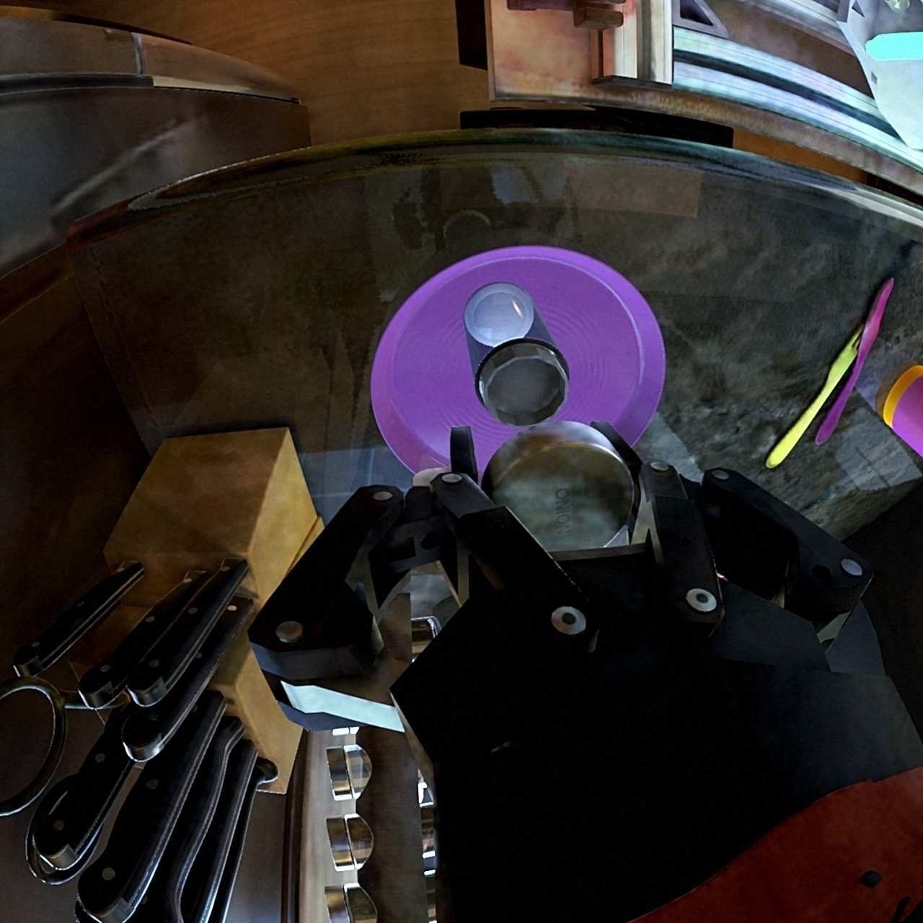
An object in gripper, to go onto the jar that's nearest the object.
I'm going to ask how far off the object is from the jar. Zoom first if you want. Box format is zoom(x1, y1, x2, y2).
zoom(240, 240, 640, 640)
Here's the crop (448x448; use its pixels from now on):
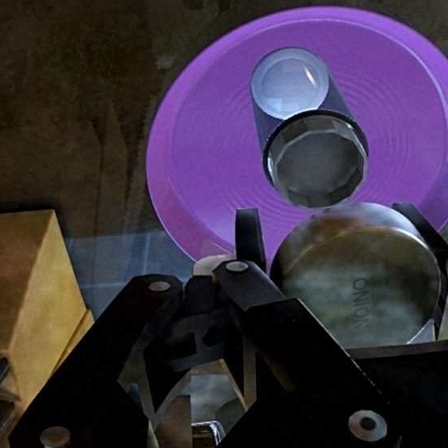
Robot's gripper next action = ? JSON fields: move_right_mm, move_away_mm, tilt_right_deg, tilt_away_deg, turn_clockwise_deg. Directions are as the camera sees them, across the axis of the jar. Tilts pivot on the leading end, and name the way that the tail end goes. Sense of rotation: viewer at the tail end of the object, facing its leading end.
{"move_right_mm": 1.3, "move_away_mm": 11.8, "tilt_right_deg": -4, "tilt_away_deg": 10, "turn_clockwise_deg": 0}
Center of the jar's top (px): (320, 171)
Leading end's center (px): (349, 275)
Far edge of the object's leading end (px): (367, 332)
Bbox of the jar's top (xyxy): [272, 129, 367, 210]
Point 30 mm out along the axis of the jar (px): (336, 219)
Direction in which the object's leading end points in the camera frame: [-0.06, -0.50, 0.87]
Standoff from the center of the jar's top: 6.86 cm
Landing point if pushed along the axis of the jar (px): (309, 147)
